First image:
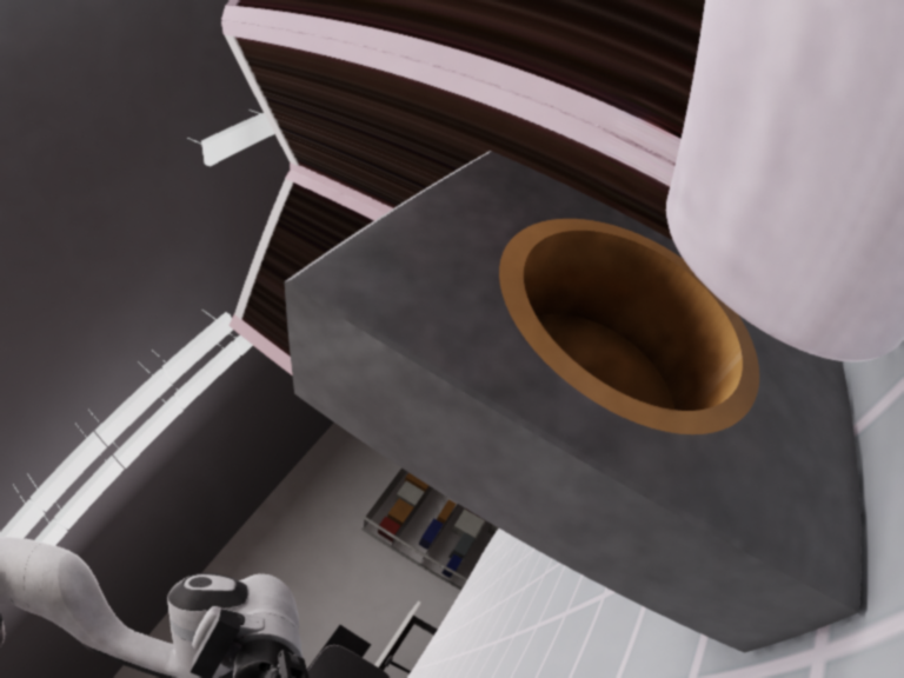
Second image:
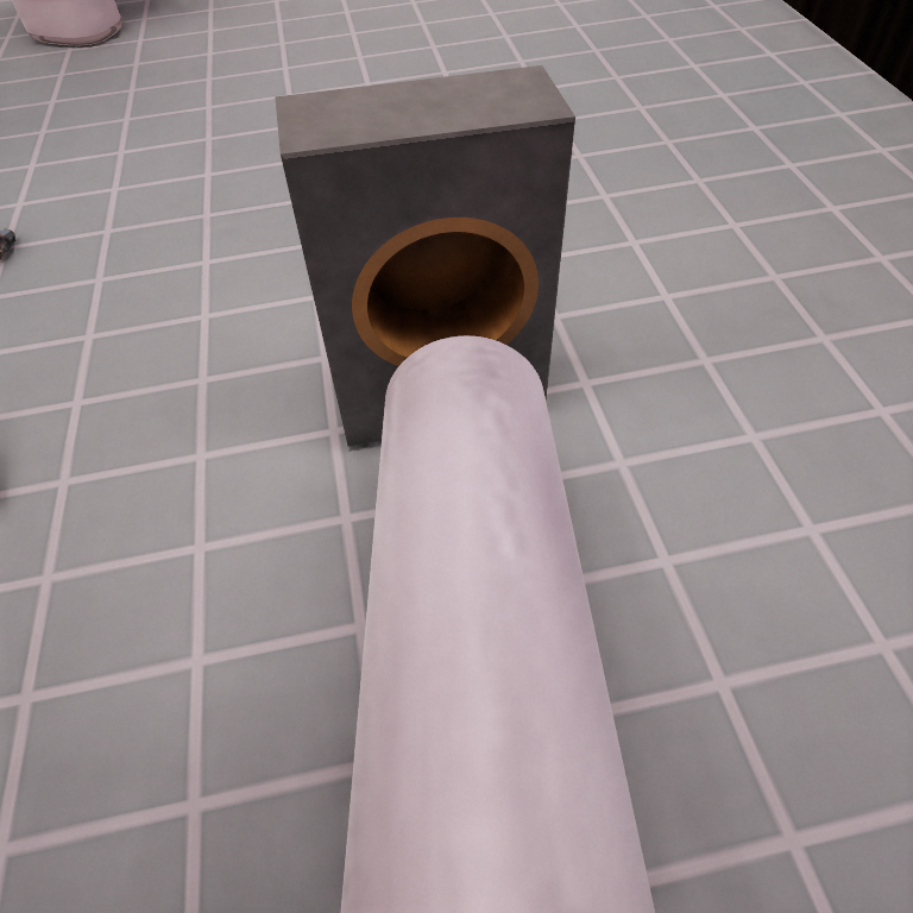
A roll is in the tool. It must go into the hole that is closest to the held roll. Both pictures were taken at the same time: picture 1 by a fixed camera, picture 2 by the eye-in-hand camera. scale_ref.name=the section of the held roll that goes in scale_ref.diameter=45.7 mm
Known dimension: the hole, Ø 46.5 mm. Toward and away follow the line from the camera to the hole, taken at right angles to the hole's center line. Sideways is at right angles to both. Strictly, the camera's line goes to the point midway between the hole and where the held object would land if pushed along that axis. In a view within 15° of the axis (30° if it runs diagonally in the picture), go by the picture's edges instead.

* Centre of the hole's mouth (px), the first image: (641, 306)
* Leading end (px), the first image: (792, 254)
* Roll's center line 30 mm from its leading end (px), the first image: (859, 83)
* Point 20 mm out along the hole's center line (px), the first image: (692, 219)
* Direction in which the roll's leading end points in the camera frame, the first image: [0.06, 0.65, 0.76]
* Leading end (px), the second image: (464, 402)
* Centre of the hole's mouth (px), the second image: (446, 302)
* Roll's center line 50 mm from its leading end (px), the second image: (472, 525)
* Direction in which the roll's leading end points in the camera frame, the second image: [-0.03, -0.64, 0.77]
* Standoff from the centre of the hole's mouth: 24.1 mm
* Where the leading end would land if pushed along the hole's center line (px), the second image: (448, 346)
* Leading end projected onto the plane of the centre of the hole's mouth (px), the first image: (718, 352)
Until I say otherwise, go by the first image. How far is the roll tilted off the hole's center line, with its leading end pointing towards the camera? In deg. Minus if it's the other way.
-12
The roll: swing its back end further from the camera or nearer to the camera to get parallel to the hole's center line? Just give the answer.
Further
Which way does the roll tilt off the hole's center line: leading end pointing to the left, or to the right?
Right
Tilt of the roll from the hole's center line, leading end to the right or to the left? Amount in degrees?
Right, 9 degrees
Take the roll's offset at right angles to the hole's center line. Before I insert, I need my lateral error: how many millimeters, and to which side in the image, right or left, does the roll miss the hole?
17.0 mm, right
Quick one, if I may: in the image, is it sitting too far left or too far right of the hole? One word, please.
right
